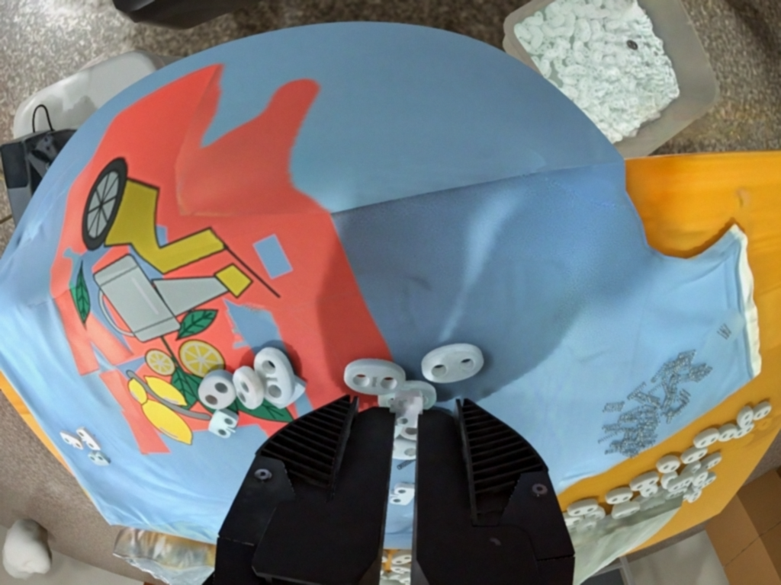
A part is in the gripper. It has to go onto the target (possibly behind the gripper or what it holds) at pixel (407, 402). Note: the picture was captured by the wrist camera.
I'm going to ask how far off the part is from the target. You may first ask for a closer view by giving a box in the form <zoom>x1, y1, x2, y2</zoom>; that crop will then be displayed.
<zoom>340, 350, 440, 450</zoom>
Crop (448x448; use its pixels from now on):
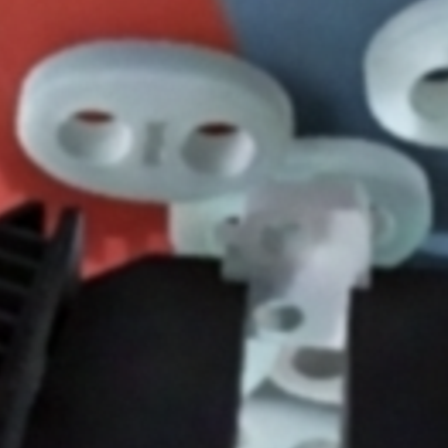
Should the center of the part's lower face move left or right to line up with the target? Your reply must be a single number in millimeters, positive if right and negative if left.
+0.4
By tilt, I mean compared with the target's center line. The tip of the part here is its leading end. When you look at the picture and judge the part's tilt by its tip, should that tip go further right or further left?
The tip should go further left.
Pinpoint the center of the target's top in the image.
[300, 234]
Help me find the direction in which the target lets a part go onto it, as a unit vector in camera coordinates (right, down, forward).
[0.00, -0.49, 0.87]
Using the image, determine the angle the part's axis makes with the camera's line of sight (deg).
48°
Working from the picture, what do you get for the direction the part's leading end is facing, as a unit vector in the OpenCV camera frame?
[0.07, -0.52, 0.85]
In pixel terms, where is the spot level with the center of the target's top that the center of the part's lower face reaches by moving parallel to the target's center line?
[296, 236]
